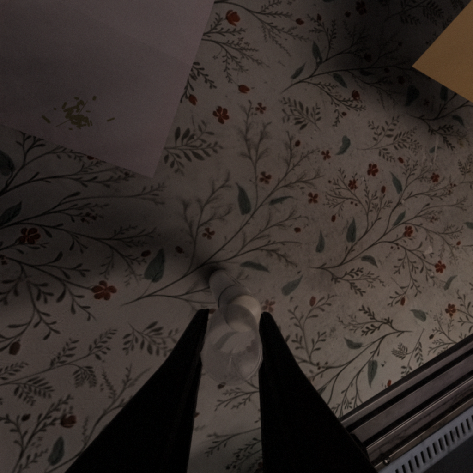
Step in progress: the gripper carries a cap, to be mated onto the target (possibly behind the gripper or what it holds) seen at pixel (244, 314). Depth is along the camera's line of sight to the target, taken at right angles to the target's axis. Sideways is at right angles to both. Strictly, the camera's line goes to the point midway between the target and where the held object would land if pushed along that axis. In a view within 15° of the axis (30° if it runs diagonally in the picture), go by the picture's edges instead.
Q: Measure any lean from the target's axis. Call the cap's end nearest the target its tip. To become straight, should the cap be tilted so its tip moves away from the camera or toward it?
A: It should be tilted so its tip moves toward the camera.

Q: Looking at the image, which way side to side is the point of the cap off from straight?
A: Right

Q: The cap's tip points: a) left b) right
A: b

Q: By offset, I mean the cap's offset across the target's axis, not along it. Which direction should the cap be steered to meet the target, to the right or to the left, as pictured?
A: It should be steered to the right.

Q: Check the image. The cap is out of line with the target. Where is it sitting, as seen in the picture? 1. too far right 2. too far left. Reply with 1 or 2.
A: 2
